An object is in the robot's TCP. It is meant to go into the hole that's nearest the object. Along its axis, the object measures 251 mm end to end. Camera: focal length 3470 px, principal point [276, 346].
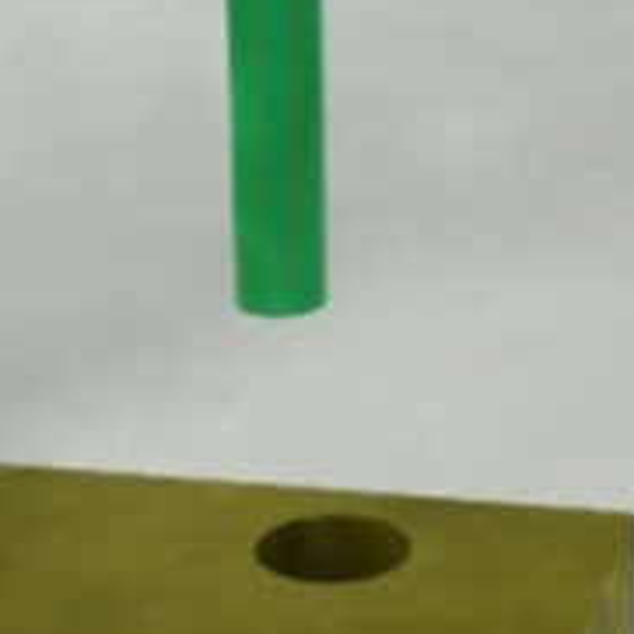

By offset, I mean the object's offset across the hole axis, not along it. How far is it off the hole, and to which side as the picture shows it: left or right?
3.6 mm to the left
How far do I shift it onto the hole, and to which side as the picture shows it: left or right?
3.6 mm to the right
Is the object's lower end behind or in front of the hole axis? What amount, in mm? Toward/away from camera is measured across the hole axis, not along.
behind, 3.1 mm
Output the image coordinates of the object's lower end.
[281, 299]
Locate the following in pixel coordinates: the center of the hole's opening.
[333, 548]
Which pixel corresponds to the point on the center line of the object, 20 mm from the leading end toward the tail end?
[274, 57]
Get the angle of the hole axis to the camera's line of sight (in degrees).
66°
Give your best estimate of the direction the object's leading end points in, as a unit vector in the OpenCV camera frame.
[0.03, 0.93, 0.37]
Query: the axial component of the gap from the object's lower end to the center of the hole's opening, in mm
20.4 mm
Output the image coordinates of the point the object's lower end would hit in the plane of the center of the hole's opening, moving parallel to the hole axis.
[287, 534]
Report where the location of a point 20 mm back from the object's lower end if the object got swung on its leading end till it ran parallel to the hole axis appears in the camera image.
[274, 57]
